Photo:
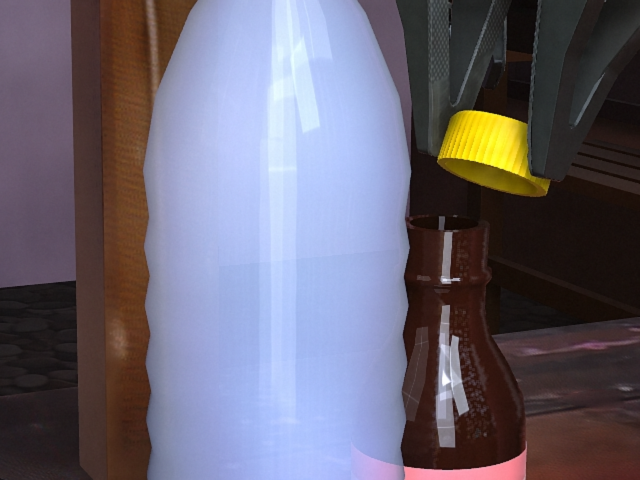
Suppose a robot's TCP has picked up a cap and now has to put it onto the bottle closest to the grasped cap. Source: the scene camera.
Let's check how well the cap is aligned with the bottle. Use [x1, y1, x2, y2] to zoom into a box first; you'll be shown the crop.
[300, 40, 640, 380]
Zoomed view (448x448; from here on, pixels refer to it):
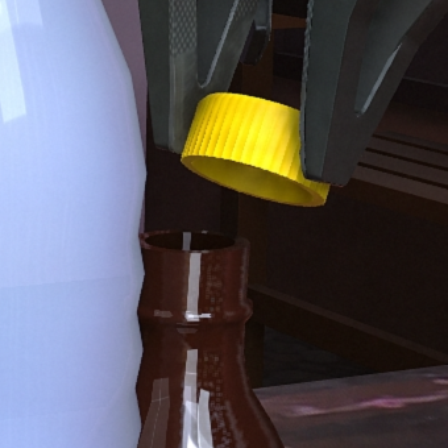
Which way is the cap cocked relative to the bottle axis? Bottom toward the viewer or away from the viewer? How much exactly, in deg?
21° toward
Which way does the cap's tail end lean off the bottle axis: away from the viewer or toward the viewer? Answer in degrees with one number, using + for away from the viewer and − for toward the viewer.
21
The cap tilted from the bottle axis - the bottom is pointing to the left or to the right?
Left
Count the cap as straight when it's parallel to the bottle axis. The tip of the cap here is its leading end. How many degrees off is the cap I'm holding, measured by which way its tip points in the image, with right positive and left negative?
-15°
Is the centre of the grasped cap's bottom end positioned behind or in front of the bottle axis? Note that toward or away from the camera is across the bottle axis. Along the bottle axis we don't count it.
In front
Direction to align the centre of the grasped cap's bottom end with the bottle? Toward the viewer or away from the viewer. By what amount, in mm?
2.1 mm away
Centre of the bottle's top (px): (189, 241)
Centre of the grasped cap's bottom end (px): (252, 181)
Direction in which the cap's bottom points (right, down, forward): [-0.30, 0.94, -0.13]
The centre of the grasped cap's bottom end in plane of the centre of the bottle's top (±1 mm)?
No
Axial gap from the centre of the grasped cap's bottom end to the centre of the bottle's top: 13.5 mm
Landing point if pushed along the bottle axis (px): (250, 244)
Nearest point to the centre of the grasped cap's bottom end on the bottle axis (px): (191, 178)
